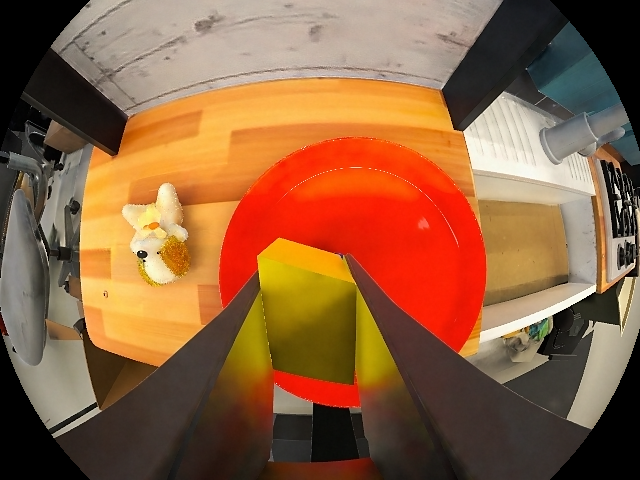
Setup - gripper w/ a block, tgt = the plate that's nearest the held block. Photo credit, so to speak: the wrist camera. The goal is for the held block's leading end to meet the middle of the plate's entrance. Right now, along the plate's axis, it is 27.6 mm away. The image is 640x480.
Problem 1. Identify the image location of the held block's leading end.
(311,287)
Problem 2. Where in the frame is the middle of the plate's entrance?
(368,278)
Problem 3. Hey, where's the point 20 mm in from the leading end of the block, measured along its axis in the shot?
(311,305)
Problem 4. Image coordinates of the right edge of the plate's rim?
(485,272)
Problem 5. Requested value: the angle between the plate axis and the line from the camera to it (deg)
14
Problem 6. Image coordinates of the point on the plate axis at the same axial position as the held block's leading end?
(382,284)
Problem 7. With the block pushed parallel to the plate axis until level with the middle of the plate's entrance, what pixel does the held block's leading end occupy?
(312,281)
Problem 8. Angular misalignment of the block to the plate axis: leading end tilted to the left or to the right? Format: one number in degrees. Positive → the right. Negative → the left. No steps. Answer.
-1
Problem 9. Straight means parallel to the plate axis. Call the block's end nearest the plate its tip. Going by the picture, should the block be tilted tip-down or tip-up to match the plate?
tip-down
